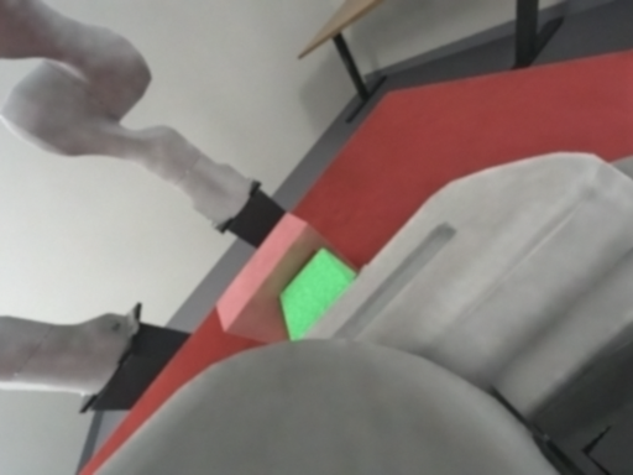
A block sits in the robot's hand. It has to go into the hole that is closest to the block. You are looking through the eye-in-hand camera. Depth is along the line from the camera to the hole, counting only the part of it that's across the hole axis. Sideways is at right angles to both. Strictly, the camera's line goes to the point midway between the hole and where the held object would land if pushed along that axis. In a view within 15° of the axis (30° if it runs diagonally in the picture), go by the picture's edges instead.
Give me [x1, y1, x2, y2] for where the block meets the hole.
[210, 210, 380, 380]
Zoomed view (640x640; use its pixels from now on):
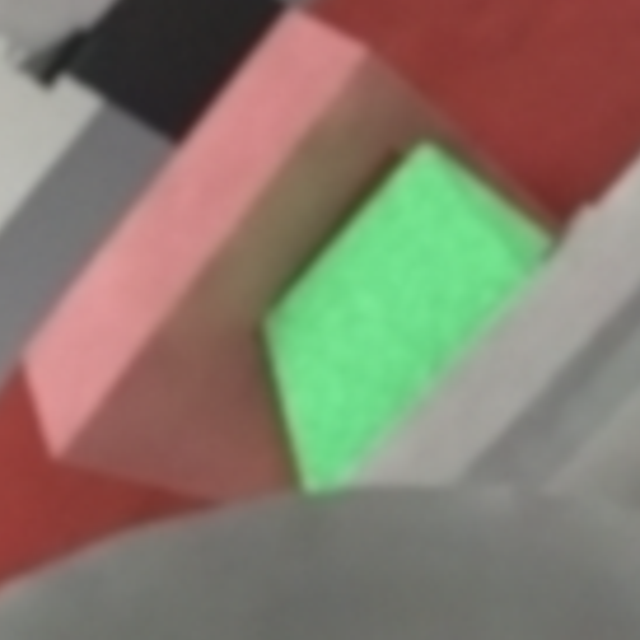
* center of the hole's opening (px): [395, 282]
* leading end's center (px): [424, 285]
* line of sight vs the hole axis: 47°
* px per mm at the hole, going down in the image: 3.9
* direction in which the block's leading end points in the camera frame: [-0.31, -0.38, 0.87]
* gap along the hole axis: 11 mm
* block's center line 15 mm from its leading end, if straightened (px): [461, 318]
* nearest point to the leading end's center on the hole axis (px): [418, 303]
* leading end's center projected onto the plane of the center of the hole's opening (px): [400, 264]
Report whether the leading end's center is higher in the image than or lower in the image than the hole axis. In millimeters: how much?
4 mm higher
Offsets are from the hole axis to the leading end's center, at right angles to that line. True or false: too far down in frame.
False
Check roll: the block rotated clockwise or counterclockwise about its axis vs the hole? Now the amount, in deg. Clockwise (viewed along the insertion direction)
2° counterclockwise
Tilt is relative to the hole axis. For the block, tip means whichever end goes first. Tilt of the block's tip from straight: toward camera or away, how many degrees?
Away, 9°
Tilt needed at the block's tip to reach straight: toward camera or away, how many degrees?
Toward, 9°
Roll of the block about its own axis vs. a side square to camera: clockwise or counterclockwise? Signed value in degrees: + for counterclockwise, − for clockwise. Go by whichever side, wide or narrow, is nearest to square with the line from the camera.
21
